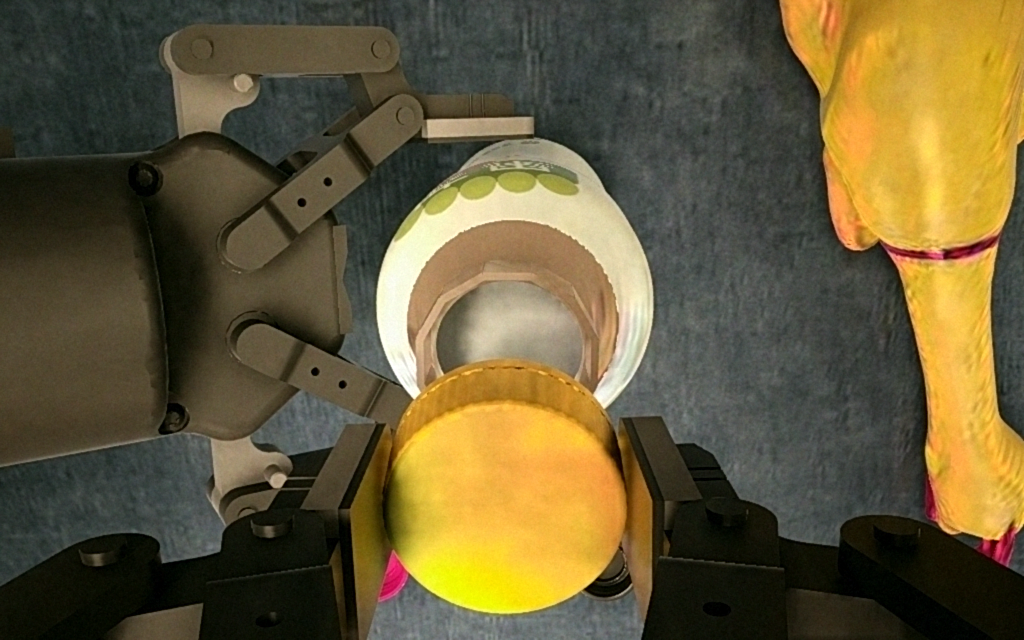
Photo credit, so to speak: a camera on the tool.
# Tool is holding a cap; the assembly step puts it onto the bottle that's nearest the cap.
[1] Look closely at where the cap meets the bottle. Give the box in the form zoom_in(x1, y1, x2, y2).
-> zoom_in(230, 70, 800, 640)
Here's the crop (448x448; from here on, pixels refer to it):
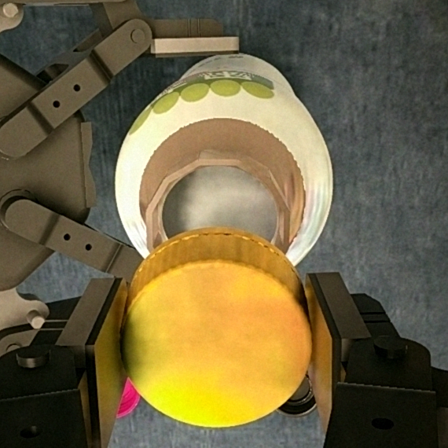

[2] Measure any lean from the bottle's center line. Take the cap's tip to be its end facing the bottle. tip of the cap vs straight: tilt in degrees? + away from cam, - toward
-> -8°

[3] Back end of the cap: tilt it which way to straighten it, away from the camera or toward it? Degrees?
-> Toward the camera, 8°

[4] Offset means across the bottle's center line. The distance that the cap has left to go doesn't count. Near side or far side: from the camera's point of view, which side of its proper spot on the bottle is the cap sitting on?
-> Far side

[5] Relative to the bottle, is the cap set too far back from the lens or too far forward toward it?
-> Too far back from the lens, 15 mm.
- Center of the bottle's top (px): (218, 230)
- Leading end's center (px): (216, 308)
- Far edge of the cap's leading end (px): (213, 383)
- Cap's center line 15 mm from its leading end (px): (215, 344)
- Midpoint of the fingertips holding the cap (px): (216, 328)
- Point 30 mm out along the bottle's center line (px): (215, 272)
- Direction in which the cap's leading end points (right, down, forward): [0.01, -0.35, 0.94]
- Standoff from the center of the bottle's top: 10 mm
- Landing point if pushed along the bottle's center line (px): (217, 292)
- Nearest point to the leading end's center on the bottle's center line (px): (217, 242)
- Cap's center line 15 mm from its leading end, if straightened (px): (215, 336)
